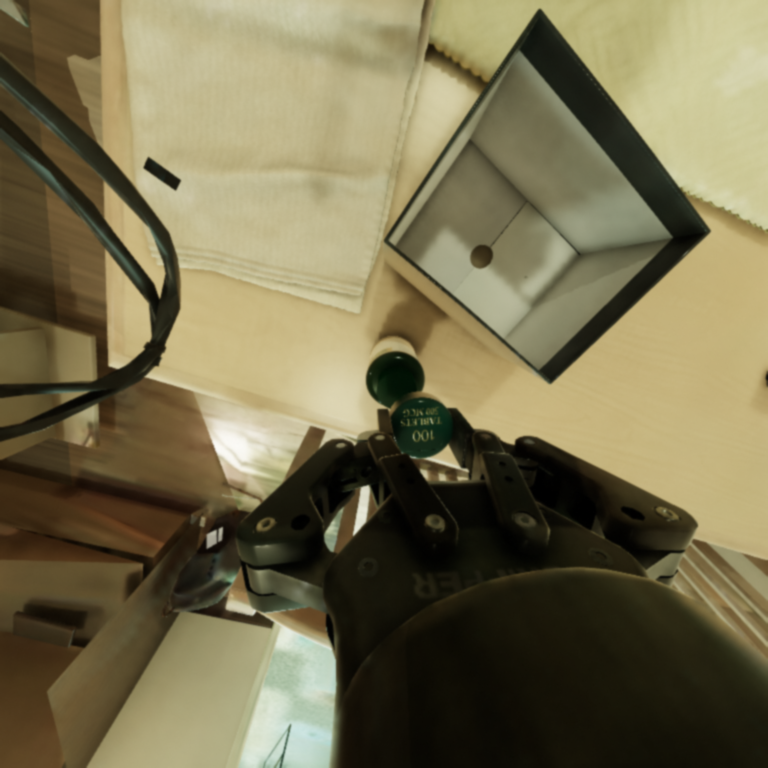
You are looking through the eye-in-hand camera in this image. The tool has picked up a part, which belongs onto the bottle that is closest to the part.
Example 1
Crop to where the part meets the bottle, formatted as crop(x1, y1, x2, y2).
crop(360, 350, 470, 460)
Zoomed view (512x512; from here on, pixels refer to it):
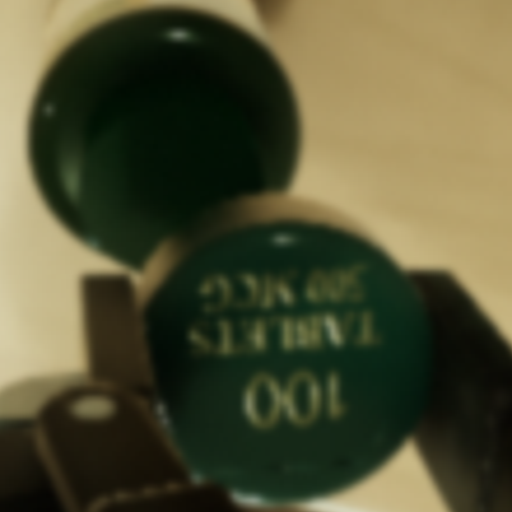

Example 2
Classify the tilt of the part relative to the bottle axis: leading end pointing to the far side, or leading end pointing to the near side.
far side

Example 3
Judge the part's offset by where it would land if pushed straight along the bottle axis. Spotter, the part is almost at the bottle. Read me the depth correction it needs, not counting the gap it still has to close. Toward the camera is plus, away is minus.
+9.6 mm

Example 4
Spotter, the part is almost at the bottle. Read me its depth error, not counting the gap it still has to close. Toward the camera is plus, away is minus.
-9.6 mm
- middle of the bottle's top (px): [171, 193]
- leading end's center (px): [268, 327]
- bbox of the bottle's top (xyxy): [77, 103, 266, 278]
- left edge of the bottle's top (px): [78, 211]
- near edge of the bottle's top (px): [153, 104]
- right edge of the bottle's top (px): [265, 175]
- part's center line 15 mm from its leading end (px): [285, 372]
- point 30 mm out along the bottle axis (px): [181, 273]
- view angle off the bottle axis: 22.1°
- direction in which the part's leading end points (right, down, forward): [-0.02, -0.25, 0.97]
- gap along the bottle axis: 32.2 mm
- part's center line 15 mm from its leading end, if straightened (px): [282, 383]
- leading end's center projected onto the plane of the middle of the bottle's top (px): [244, 234]
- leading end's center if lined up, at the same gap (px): [182, 280]
